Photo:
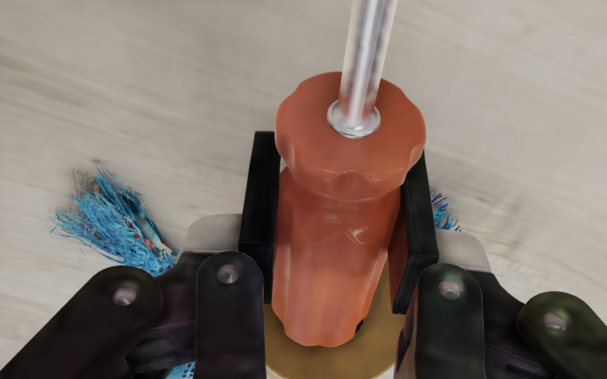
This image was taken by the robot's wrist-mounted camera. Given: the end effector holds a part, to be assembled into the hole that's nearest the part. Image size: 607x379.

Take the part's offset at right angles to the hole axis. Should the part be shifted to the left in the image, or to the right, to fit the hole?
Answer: It should be shifted to the right.
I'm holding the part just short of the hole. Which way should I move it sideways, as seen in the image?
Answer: Right.
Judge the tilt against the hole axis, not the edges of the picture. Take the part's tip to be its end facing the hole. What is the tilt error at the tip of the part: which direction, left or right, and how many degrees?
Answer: Left, 2.0°
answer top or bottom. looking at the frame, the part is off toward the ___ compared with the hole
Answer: bottom
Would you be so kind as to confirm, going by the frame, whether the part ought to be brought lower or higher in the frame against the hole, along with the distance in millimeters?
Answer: Higher, 6.3 mm
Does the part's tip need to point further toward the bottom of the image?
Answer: No
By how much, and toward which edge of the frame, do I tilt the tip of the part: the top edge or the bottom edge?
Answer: 13.2° toward the top edge
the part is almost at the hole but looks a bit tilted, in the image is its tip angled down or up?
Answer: its tip is angled down.
